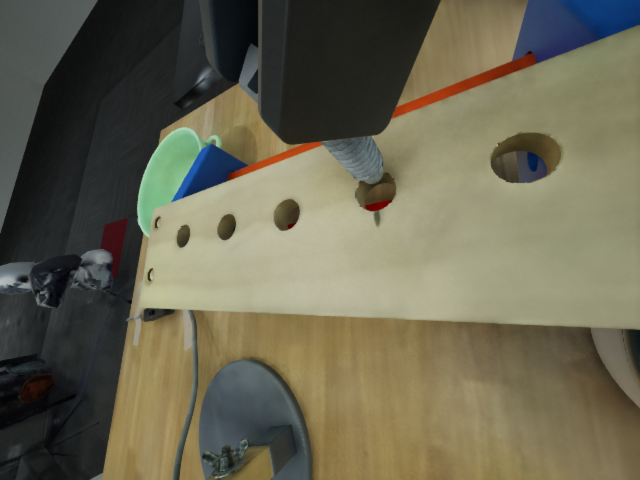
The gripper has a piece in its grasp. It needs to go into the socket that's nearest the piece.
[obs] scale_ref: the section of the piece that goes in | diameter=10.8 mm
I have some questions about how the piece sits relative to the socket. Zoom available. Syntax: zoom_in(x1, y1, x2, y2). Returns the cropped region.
zoom_in(310, 100, 430, 220)
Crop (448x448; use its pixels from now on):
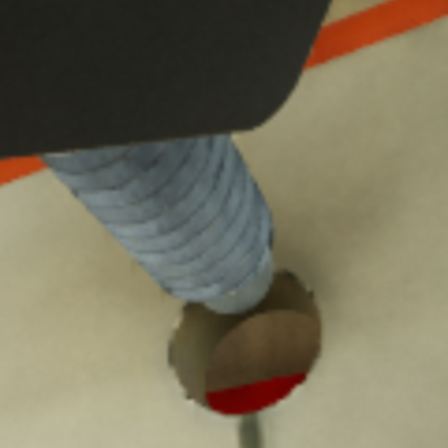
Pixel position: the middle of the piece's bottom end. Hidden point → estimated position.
[236, 278]
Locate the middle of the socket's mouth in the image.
[242, 340]
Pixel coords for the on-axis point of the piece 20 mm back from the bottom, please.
[159, 172]
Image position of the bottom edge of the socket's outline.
[246, 413]
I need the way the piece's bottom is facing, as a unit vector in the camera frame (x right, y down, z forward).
[0.49, 0.14, 0.86]
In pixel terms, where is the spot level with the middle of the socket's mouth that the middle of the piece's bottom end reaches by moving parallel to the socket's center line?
[242, 287]
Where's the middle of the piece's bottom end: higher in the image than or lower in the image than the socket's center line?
higher
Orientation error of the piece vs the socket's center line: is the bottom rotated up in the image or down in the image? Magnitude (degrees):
up, 2°
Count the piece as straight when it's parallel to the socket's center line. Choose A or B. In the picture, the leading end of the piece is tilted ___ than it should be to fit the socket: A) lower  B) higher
B
